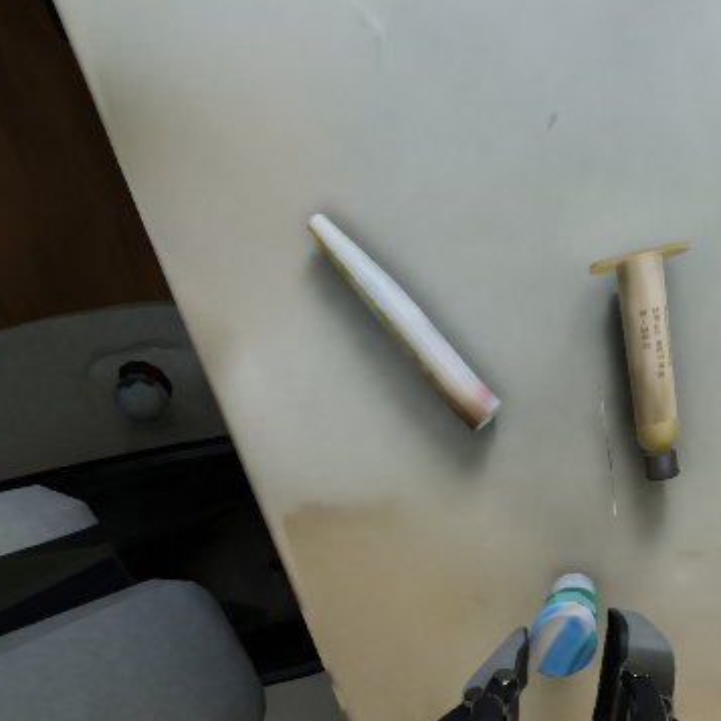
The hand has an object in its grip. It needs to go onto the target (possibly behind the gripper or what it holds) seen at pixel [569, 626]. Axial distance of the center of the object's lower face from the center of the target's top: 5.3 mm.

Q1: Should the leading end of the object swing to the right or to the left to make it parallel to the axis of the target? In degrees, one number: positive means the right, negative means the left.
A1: 1.1
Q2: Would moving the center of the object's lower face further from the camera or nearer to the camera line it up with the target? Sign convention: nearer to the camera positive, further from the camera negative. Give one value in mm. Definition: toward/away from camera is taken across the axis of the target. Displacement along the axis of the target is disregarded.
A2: -1
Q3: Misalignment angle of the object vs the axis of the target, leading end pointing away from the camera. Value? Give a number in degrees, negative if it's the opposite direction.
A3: 2.9
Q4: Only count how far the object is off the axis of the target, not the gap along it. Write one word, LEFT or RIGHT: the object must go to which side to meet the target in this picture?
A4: RIGHT
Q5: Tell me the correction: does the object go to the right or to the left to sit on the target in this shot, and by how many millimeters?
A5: To the right, 3 millimeters
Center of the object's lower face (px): (562, 631)
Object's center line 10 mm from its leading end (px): (563, 642)
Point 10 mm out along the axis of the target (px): (570, 637)
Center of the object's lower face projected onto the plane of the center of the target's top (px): (562, 625)
